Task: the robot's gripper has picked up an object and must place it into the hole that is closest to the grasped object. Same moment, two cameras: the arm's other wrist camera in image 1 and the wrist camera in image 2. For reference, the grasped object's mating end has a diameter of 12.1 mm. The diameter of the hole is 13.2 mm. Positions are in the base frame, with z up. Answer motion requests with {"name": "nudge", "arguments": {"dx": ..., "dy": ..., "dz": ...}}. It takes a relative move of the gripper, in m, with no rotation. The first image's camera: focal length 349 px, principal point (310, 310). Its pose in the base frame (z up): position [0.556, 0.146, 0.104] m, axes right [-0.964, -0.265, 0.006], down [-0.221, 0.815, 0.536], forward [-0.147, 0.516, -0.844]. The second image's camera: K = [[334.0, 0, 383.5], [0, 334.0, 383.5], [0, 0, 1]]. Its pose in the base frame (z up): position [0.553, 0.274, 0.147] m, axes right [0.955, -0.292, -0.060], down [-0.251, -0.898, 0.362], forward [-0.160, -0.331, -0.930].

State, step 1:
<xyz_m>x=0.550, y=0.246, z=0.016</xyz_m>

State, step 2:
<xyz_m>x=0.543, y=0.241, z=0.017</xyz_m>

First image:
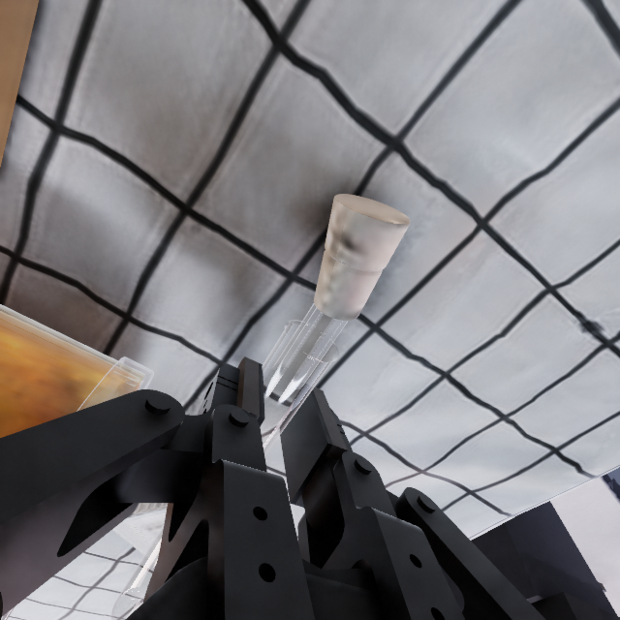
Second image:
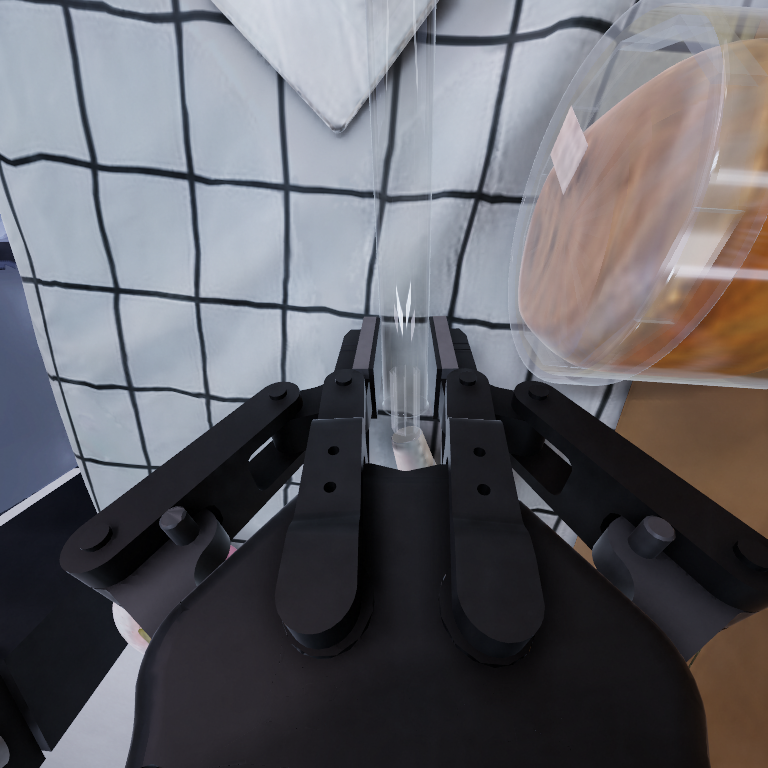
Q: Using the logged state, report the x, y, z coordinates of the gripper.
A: x=0.543, y=0.241, z=0.017
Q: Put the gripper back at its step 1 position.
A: {"name": "nudge", "arguments": {"dx": 0.007, "dy": 0.005, "dz": -0.001}}
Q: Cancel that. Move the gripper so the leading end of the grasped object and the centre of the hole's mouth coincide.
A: {"name": "nudge", "arguments": {"dx": 0.000, "dy": -0.002, "dz": 0.002}}
